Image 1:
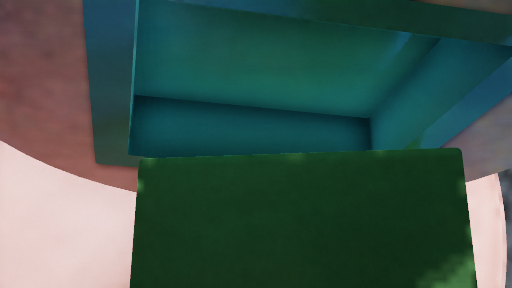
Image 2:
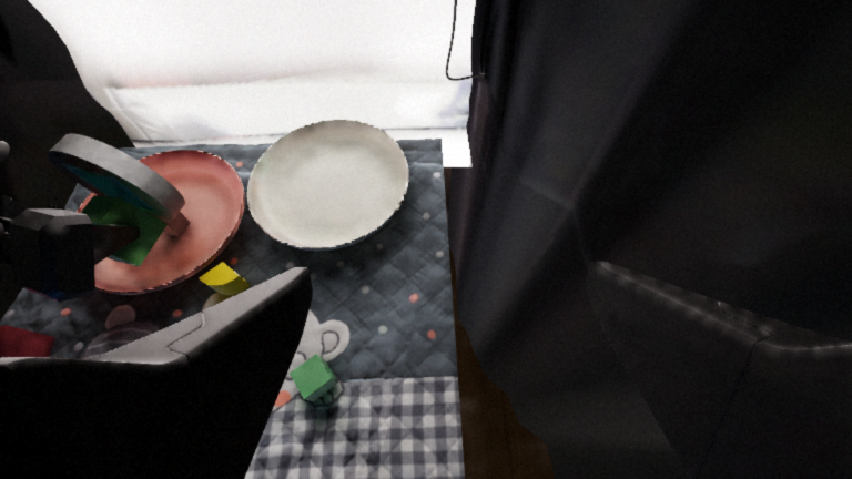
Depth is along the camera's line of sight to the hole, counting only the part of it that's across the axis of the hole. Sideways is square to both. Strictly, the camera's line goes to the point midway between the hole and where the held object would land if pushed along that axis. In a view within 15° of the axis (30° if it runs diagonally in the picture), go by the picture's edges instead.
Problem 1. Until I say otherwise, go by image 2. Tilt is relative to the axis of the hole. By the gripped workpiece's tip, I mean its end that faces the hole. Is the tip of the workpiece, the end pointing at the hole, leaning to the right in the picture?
No

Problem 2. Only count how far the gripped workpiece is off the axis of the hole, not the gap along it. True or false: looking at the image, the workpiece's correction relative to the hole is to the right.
False

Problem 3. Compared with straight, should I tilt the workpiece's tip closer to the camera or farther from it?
Farther from the camera.

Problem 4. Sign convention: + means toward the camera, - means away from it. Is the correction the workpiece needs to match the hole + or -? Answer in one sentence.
The correction is +.
